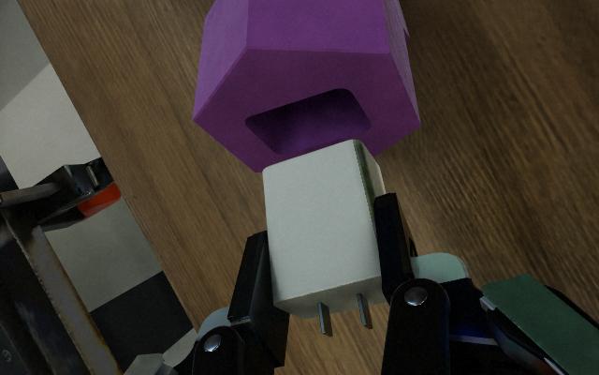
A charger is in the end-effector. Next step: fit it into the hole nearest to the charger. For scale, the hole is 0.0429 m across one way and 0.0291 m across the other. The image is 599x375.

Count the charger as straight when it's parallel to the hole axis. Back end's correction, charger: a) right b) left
b
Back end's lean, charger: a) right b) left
a
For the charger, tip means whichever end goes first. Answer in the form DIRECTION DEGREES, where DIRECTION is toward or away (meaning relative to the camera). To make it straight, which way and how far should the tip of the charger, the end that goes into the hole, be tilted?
toward 5.5
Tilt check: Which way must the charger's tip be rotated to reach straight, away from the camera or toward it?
The tip must be rotated 5.5° toward the camera.
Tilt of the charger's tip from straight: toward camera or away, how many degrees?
Away, 5.5°
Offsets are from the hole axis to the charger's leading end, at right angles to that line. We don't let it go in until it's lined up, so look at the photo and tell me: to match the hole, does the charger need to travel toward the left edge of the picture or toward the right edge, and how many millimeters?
Toward the left edge, 4 mm
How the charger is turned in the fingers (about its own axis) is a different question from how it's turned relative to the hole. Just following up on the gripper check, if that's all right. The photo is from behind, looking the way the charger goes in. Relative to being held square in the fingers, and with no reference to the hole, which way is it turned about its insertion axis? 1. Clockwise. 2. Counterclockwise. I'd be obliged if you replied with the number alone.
2
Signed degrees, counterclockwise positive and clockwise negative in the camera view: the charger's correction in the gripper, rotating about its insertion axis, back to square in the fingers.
-2.2°
